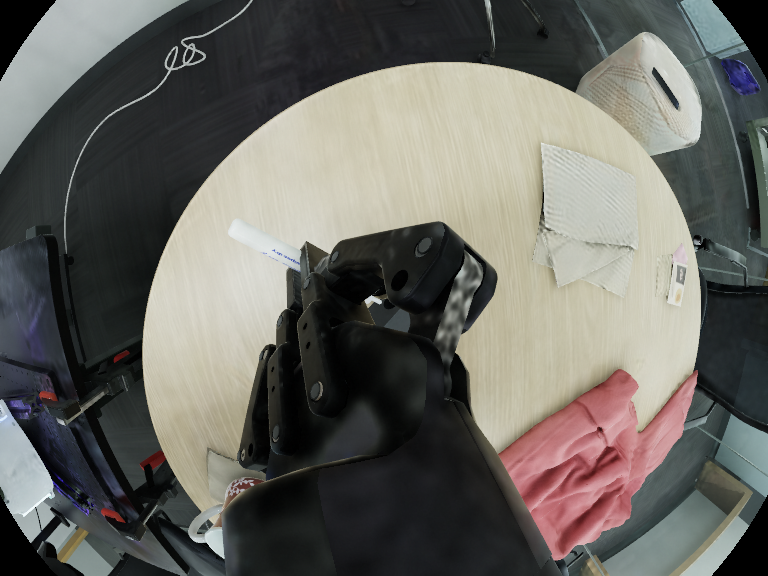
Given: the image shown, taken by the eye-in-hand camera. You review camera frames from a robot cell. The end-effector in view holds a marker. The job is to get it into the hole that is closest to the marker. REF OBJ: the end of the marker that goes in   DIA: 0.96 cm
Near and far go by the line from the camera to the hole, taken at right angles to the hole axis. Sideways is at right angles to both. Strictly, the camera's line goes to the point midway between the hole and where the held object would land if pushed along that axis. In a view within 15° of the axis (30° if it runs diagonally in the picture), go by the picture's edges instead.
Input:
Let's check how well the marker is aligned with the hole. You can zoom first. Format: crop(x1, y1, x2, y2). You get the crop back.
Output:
crop(340, 270, 440, 370)
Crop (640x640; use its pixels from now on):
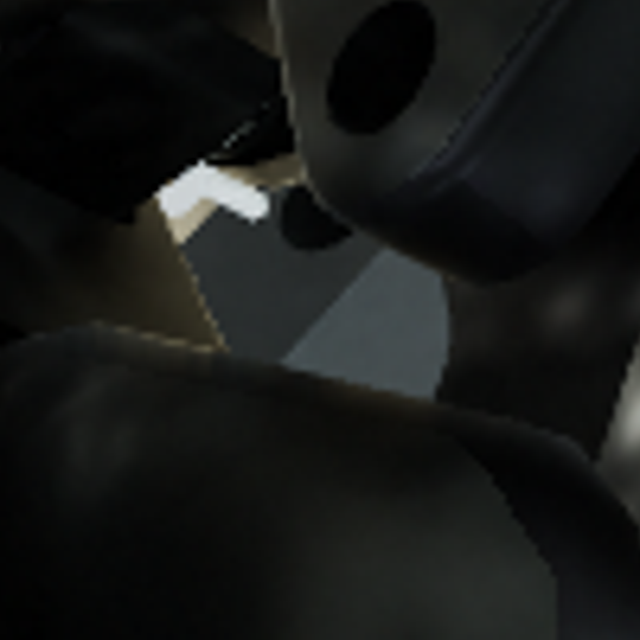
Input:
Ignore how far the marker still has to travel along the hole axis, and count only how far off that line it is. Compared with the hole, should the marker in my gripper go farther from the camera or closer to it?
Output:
It should go farther from the camera.
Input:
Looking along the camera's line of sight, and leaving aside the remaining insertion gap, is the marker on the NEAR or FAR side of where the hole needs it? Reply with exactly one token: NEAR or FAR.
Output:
NEAR
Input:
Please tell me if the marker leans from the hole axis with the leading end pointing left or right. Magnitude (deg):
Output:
16 degrees right
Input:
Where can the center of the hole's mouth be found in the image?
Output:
(326, 204)
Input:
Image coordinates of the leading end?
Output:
(263, 209)
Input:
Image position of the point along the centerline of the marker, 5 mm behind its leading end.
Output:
(226, 191)
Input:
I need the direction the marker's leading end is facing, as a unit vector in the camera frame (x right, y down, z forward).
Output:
[0.72, 0.39, 0.58]
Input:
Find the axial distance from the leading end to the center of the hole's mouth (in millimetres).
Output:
20.2
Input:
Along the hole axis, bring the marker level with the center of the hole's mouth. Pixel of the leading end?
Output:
(360, 312)
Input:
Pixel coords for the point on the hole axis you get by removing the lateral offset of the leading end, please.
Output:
(233, 100)
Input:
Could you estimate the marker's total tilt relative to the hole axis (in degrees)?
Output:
17
